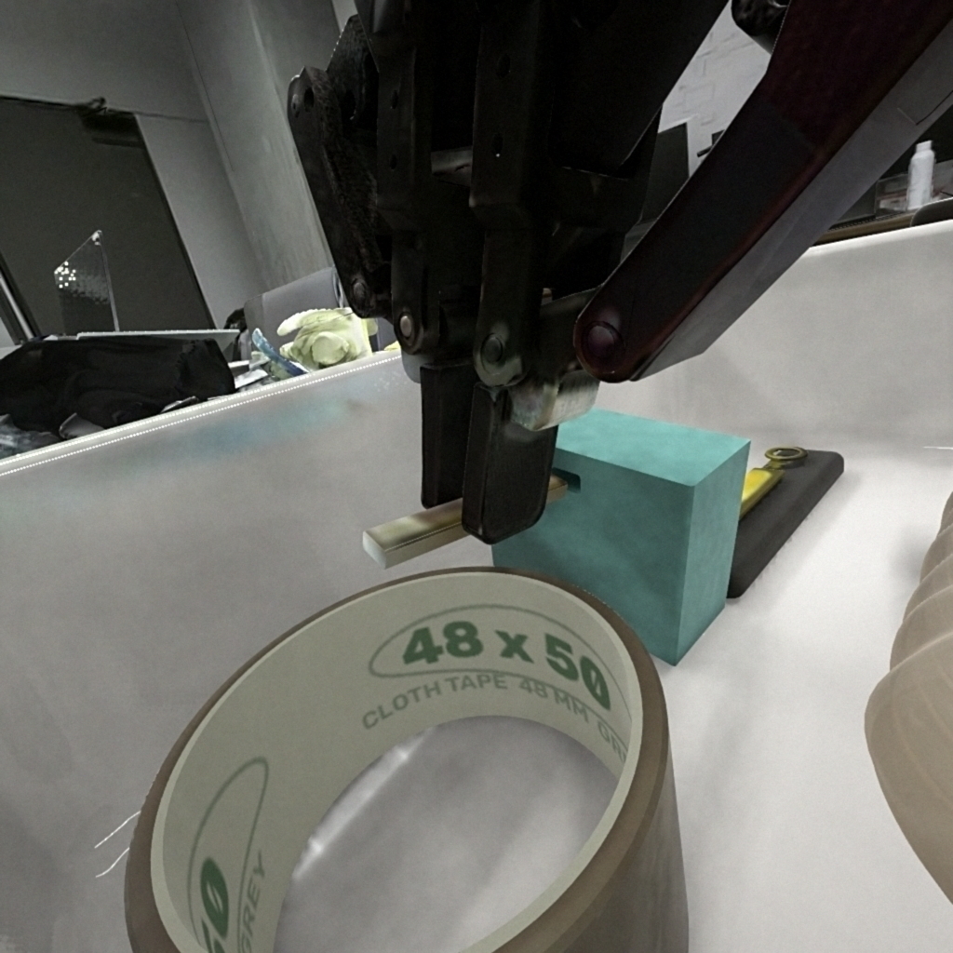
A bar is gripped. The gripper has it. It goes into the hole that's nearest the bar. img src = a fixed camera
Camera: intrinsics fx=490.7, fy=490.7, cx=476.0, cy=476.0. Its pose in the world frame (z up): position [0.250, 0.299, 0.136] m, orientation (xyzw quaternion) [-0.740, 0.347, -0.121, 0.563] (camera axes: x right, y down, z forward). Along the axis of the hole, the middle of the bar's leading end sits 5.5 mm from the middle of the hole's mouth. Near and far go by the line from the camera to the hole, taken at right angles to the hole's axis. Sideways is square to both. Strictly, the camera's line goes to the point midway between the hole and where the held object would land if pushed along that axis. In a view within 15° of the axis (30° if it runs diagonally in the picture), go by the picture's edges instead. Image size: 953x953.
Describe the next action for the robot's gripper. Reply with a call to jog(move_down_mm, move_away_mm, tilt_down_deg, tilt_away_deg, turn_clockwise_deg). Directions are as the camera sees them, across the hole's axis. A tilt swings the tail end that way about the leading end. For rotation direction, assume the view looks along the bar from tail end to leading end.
jog(1.0, 1.3, 7, 7, -11)
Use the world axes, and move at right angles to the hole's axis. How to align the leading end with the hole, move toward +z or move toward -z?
-z
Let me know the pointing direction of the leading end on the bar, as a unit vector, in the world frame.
[0.99, 0.03, -0.16]
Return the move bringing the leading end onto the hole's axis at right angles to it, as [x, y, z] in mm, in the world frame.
[0.0, 0.6, -1.5]
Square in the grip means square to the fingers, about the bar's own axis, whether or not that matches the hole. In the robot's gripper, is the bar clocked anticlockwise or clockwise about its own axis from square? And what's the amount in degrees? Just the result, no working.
6.1° clockwise
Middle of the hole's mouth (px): (566, 480)
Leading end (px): (554, 483)
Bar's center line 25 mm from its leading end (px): (491, 506)
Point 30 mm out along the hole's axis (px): (492, 525)
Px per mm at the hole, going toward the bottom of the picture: 3.5
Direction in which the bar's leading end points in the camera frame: [0.73, -0.22, 0.64]
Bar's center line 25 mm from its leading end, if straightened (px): (491, 521)
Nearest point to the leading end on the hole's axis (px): (554, 487)
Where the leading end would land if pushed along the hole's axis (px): (566, 475)
